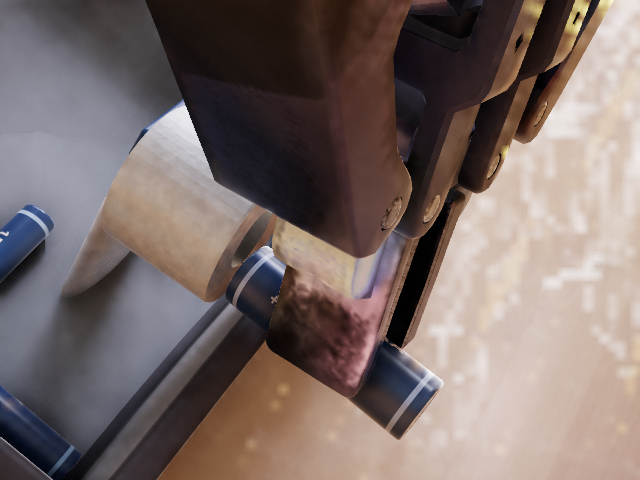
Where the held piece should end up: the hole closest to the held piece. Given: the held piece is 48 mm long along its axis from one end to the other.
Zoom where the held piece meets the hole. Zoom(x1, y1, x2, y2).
zoom(190, 80, 520, 410)
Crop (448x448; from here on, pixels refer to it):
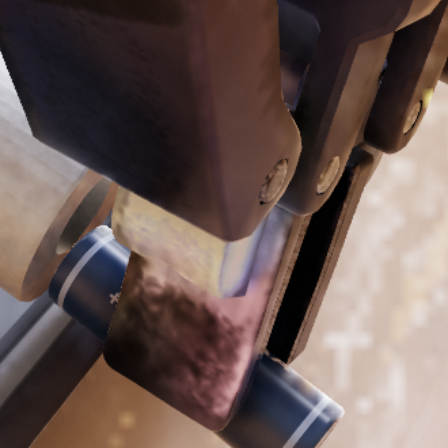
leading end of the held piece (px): [72, 258]
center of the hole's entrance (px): [83, 215]
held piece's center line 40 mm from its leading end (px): [272, 417]
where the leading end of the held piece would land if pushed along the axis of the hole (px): [54, 246]
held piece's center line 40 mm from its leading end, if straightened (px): [284, 403]

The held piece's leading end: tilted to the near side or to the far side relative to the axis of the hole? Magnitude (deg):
far side, 8 deg

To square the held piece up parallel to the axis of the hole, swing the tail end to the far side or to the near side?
far side

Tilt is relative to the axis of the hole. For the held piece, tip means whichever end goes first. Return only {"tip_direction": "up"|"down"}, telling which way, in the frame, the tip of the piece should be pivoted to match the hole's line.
{"tip_direction": "down"}

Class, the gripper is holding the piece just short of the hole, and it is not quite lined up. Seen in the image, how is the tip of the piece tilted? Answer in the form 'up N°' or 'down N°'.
up 4°

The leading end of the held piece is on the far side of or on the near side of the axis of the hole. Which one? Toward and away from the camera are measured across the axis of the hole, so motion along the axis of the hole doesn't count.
near side

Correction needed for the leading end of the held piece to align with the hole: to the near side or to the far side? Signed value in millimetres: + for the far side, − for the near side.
5.3

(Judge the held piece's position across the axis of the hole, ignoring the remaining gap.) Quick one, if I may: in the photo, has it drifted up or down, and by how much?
Down, 6.6 mm

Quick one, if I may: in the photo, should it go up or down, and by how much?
Up, 6.6 mm
